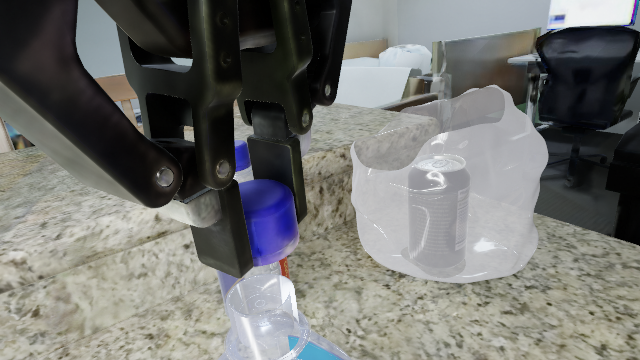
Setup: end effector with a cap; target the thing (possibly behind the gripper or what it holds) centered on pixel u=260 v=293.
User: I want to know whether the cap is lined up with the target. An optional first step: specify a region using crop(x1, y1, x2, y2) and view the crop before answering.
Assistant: crop(150, 180, 330, 360)
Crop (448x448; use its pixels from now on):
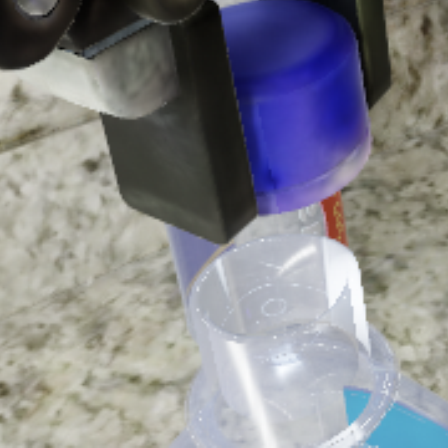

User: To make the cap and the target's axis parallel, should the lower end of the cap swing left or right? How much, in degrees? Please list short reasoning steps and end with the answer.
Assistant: Lower end at (277, 152)
20 mm back along its center line: (256, 46)
If it were straight, that would be at (257, 39)
The difference has a component of 1.9 px left
At about 6.67 px/mm, that's 1.9 / 6.67 = 0.3 mm
Its rear end leans asin(0.3 / 20) = 1° that way, so its lower end points right
=> Left, 1 degree

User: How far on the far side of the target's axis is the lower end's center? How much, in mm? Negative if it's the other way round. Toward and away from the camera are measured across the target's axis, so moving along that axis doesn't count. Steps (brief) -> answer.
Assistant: Lower end at (277, 152), target at (275, 282)
Gap along the axis ≈ 12.3 mm
Pushed straight on, it lands at (288, 215)
Its miss has a component of 62.2 px away from the camera
Scale that way ≈ 3.75 px/mm
Offset = 62.2 / 3.75 = 16.6 mm
=> 16.6

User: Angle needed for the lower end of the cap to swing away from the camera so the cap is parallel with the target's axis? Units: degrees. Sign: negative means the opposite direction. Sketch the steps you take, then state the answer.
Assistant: Lower end at (277, 152)
20 mm back along its center line: (256, 46)
If it were straight, that would be at (257, 39)
The difference has a component of 5.7 px toward the camera
At about 2.55 px/mm, that's 5.7 / 2.55 = 2.2 mm
Its rear end leans asin(2.2 / 20) = 6° that way, so its lower end points away from the camera
=> -6

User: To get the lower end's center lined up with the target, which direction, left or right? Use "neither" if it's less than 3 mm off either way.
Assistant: Left

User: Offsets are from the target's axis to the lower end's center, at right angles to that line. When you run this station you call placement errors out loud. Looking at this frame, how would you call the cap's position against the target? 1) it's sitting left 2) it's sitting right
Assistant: 2

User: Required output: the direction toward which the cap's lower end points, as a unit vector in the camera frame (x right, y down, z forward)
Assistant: [0.08, 0.88, 0.47]
